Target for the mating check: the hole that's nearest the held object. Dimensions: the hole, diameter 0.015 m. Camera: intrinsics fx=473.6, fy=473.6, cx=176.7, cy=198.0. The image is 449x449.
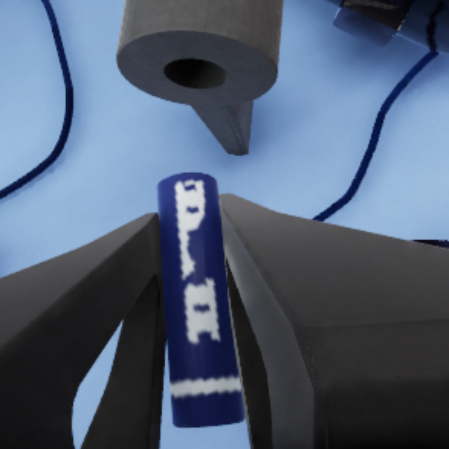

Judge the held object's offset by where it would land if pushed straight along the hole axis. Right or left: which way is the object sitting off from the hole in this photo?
right
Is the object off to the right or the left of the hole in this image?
The right
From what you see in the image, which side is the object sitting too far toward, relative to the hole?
The right
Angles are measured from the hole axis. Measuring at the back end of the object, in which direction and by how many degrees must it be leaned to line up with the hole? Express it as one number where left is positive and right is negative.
+11°
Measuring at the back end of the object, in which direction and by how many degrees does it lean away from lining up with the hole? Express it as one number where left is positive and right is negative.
-11°
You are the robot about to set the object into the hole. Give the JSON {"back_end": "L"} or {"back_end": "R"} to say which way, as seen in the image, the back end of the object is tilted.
{"back_end": "R"}
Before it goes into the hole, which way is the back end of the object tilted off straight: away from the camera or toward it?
The back end is tilted 10° toward the camera.
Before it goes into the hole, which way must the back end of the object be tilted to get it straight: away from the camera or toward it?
The back end must be tilted 10° away from the camera.
